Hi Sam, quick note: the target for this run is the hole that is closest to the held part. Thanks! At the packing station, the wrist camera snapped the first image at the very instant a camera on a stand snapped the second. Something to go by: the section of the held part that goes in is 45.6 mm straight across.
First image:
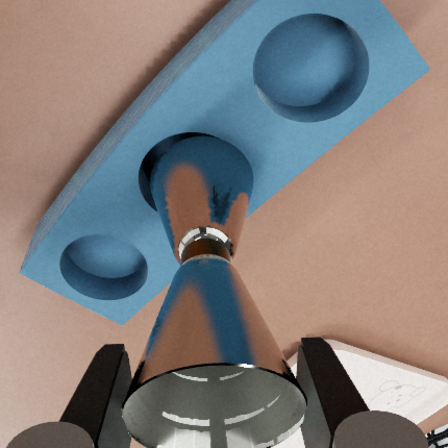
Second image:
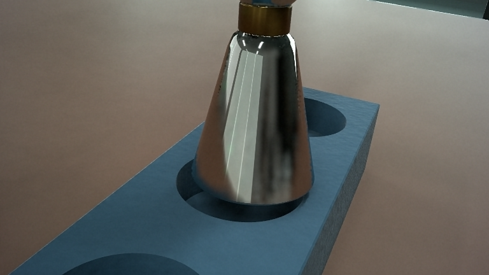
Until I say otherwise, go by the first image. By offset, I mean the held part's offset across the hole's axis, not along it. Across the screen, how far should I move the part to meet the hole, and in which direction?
4.6 mm to the left

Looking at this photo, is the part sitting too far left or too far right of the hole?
It's sitting too far right.

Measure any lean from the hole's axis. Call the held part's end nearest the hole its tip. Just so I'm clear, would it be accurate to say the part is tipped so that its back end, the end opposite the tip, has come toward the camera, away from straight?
Yes

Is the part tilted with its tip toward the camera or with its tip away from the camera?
It's tilted 3° with its tip away from the camera.
